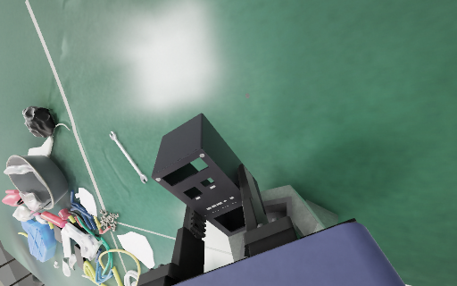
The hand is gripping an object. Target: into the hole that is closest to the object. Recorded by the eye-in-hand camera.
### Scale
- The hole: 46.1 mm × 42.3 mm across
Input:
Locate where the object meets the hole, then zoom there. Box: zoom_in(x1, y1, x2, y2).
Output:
zoom_in(120, 76, 330, 286)
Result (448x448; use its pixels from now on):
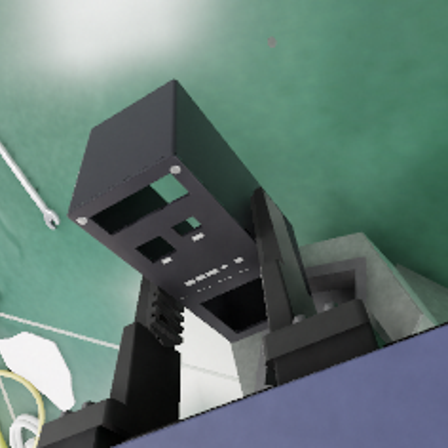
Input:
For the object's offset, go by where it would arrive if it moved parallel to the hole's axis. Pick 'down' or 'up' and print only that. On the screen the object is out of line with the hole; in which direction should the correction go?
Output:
down
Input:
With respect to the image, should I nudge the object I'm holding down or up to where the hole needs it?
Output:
down
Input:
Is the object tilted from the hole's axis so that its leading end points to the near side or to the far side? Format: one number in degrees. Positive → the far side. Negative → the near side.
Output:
7
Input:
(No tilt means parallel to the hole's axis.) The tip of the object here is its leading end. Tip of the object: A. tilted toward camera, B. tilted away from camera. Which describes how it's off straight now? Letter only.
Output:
B
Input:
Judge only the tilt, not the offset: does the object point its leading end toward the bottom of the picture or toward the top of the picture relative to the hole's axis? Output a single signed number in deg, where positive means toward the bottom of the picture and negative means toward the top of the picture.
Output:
4
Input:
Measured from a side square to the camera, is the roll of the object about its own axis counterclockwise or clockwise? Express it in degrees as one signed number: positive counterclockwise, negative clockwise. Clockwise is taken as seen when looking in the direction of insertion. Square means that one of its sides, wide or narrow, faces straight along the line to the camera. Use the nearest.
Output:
-29
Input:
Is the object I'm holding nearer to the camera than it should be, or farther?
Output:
It's farther than it should be.
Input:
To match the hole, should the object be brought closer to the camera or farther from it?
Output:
Closer
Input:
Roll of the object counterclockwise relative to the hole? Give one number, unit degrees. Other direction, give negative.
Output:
19
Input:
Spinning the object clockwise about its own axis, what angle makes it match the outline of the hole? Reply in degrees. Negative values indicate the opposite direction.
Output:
19
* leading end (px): (264, 281)
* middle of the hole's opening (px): (310, 326)
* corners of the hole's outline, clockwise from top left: (277, 283), (355, 269), (355, 383), (264, 385)
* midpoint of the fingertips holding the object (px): (213, 229)
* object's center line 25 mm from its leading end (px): (236, 253)
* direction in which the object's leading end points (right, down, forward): [0.51, 0.65, 0.56]
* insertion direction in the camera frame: [0.63, 0.62, 0.47]
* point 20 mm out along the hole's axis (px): (284, 305)
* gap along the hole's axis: 19 mm
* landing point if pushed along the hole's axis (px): (288, 300)
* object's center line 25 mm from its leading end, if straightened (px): (229, 253)
